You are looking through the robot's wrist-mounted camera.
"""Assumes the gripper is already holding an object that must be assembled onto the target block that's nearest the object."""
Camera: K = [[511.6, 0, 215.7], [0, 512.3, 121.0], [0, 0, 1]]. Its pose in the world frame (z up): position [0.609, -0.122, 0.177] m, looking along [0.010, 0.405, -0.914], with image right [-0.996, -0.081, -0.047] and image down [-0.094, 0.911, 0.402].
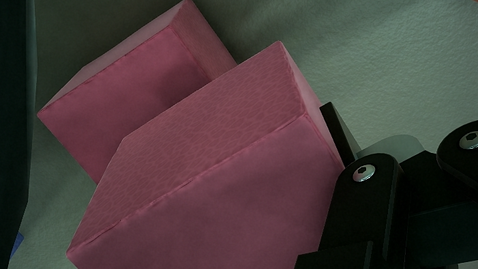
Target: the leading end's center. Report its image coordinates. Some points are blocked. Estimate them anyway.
[248, 160]

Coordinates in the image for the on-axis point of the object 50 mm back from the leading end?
[248, 261]

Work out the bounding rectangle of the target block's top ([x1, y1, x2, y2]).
[33, 22, 269, 236]

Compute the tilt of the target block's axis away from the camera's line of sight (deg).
27°

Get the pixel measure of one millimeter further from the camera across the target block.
2.5

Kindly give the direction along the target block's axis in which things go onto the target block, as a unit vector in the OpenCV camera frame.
[0.05, -0.40, 0.91]

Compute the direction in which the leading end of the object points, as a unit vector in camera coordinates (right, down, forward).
[0.06, -0.40, 0.92]

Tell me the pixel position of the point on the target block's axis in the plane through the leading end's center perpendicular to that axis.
[145, 160]

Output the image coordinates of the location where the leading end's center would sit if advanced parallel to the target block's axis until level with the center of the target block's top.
[247, 139]

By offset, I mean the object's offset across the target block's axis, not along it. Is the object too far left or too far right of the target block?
right

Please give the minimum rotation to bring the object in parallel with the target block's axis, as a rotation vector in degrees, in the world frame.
[0, -1, 0]

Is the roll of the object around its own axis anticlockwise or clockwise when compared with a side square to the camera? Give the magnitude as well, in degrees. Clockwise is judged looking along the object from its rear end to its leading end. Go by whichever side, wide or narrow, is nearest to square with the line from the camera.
anticlockwise, 33°

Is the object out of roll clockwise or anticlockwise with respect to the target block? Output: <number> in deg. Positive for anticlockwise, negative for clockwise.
1

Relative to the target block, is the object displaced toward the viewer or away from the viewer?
Toward the viewer

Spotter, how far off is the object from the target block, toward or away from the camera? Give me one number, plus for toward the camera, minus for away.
+6.4 mm

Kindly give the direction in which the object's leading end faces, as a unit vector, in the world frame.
[-0.01, 0.00, -1.00]

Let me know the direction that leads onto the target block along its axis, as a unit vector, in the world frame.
[0.00, 0.00, -1.00]

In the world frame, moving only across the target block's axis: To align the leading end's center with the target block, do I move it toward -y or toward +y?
+y

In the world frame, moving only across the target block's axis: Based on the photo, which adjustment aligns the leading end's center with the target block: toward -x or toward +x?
+x
